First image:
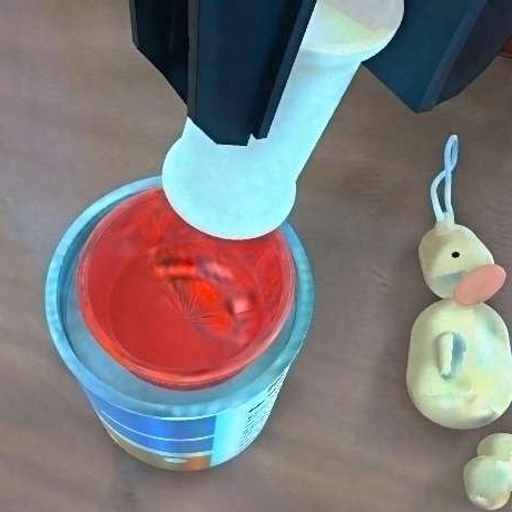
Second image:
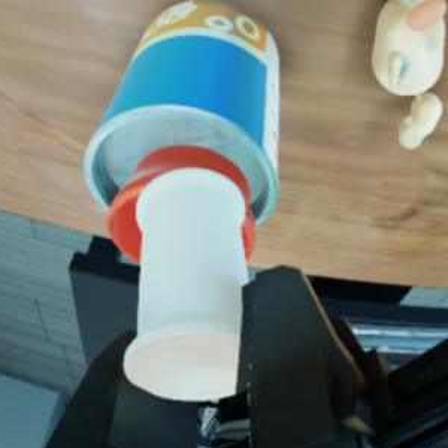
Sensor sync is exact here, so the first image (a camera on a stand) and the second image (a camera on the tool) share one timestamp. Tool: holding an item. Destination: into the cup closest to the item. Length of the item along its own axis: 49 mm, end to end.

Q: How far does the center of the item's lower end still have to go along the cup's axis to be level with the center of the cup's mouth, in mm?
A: 5.2 mm

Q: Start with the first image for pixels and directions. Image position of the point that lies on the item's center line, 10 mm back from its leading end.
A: [240, 154]

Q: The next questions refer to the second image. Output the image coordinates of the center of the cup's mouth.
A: [179, 239]

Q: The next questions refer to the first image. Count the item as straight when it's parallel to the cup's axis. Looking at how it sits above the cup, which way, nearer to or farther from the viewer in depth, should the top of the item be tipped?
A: Toward the viewer

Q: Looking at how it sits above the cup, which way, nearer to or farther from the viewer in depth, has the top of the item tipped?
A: Away from the viewer

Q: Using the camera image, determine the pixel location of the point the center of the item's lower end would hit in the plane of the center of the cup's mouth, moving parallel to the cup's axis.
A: [226, 197]

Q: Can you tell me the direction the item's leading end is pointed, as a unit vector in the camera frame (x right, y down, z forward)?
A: [-0.10, 0.44, 0.89]

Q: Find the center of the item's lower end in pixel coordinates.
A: [227, 184]

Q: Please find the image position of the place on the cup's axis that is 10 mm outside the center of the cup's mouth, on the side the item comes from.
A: [182, 253]

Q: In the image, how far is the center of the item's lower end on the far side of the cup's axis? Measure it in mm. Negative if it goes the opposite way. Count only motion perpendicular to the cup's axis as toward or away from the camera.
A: 19.4

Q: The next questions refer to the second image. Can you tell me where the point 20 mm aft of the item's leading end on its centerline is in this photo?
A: [193, 265]

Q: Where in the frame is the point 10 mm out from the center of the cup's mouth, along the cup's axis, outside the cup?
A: [173, 265]

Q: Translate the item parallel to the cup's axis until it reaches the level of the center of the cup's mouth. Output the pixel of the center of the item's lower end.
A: [193, 195]

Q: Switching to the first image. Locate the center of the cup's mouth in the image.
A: [183, 274]

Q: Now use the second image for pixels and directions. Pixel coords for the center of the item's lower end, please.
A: [190, 209]

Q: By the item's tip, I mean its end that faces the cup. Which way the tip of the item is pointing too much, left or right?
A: It points too much to the left.

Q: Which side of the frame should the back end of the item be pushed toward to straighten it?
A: Left

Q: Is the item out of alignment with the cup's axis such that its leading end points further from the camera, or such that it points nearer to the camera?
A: further

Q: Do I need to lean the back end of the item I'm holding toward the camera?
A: No.
